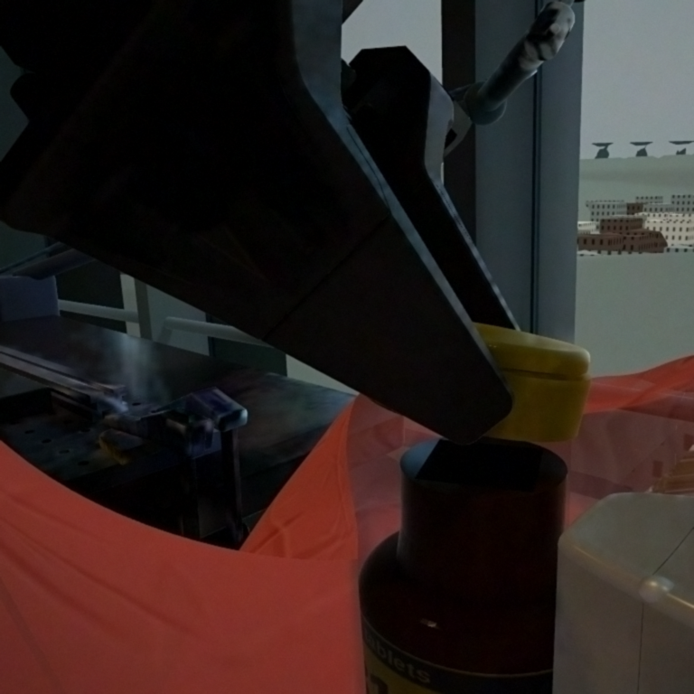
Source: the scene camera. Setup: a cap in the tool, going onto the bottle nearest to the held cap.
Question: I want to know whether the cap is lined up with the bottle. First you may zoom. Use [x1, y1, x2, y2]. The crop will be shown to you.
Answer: [290, 260, 620, 590]
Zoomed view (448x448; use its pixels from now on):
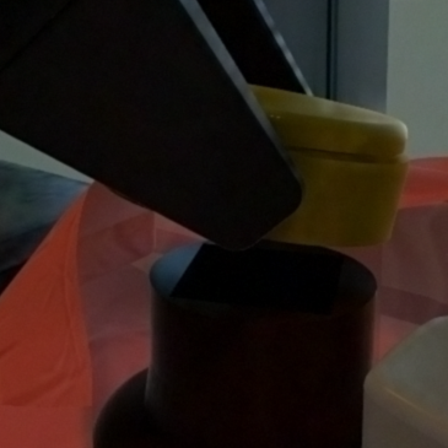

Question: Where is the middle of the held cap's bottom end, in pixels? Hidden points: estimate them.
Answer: (242, 202)

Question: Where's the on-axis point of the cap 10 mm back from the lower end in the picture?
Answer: (255, 131)

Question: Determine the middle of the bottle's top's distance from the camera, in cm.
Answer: 13.1 cm

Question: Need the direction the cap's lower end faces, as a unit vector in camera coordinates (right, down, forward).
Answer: [-0.16, 0.98, 0.13]

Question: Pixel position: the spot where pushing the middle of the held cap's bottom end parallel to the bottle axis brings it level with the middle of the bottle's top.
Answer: (242, 274)

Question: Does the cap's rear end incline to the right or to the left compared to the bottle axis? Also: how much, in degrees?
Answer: 10 degrees right

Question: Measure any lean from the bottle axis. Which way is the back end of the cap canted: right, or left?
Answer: It's canted right.

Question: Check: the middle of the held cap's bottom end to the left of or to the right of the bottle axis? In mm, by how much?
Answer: 2.5 mm left

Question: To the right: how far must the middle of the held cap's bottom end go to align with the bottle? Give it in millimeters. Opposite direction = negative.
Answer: 2.5

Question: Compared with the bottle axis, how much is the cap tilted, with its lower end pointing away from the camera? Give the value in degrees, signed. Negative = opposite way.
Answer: -7

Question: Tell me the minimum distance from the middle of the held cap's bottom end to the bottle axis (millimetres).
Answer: 2.5
